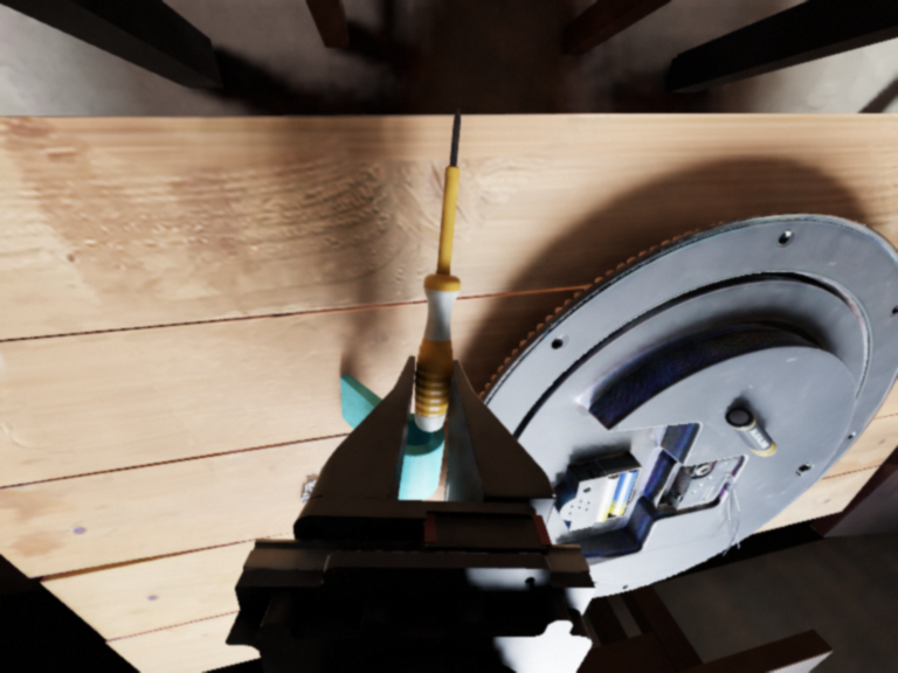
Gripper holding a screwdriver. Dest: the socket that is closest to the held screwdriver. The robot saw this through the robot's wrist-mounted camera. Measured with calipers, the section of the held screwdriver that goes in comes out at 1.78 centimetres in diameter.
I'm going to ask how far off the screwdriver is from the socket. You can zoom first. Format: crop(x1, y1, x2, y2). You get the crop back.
crop(340, 290, 550, 500)
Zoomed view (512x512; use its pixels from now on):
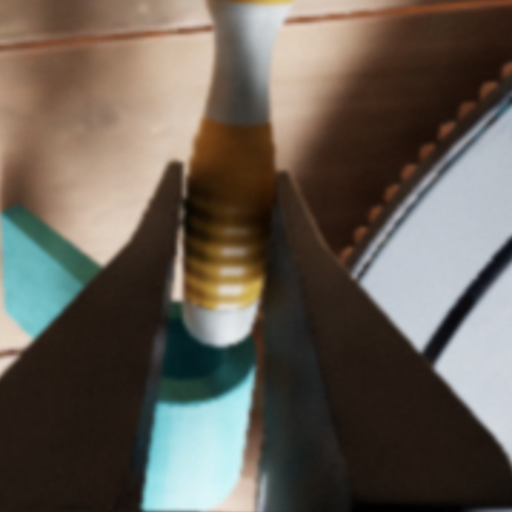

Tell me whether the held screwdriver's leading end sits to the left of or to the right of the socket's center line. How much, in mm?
right, 7 mm

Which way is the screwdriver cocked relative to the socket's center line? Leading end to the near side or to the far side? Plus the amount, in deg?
near side, 9°

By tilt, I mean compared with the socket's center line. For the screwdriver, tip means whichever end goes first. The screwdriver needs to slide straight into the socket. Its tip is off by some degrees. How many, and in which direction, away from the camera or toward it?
9 degrees, toward the camera.
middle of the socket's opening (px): (183, 347)
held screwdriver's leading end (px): (217, 332)
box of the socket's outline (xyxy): [138, 317, 227, 379]
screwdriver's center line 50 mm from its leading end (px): (238, 104)
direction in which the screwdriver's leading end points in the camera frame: [-0.10, 0.95, 0.29]
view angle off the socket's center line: 47°
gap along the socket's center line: 4 mm
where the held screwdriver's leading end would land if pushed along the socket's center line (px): (215, 347)
